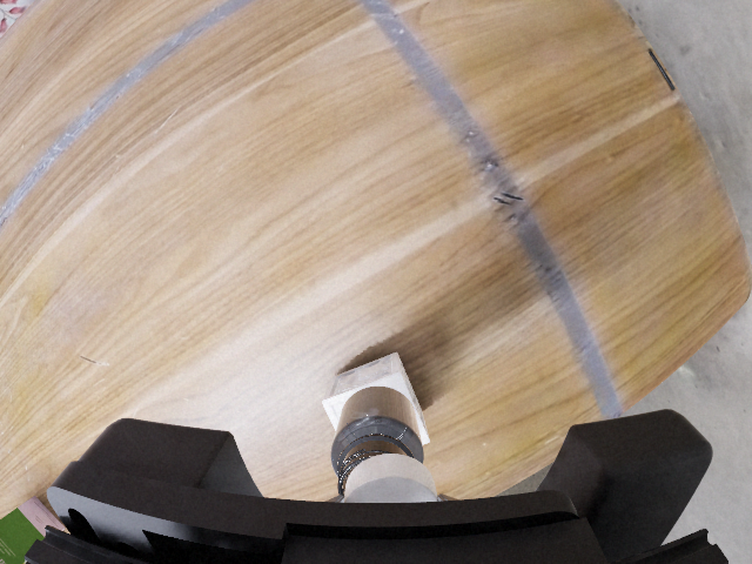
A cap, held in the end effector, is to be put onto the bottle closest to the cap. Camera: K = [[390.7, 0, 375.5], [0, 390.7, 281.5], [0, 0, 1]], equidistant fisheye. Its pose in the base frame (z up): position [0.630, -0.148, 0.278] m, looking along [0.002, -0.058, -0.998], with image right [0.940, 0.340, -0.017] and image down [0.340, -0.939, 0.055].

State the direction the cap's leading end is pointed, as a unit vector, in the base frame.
[0.00, -0.01, -1.00]
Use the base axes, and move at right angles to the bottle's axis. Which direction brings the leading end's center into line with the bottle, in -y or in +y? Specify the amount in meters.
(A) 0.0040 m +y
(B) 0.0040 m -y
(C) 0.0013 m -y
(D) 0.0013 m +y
B
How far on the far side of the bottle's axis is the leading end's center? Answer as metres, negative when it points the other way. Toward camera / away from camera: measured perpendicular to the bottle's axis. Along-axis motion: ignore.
-0.0021
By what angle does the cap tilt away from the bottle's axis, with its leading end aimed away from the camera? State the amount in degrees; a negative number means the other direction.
+1
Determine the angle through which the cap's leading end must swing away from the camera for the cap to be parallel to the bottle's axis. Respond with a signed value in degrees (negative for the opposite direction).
-1
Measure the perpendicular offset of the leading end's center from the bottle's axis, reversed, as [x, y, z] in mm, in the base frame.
[-4.9, -4.0, 0.0]
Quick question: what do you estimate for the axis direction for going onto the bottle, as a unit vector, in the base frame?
[0.00, 0.00, -1.00]
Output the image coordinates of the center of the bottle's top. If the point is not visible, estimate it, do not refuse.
[376, 489]
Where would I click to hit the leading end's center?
[390, 491]
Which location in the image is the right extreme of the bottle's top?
[415, 489]
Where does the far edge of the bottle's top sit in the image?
[376, 519]
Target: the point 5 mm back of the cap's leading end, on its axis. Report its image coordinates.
[390, 497]
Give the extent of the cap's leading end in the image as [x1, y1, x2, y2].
[345, 453, 434, 525]
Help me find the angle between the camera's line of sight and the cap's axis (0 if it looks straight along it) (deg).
33 deg
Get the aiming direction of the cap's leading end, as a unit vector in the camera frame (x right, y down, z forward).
[0.01, -0.04, 1.00]
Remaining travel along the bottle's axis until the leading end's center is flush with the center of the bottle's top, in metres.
0.0042 m
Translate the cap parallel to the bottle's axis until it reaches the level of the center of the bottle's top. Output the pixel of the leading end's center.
[390, 486]
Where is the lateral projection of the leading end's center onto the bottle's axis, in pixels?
[375, 495]
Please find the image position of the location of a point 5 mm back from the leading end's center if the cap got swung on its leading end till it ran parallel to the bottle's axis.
[390, 497]
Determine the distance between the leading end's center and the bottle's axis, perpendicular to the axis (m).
0.0063 m
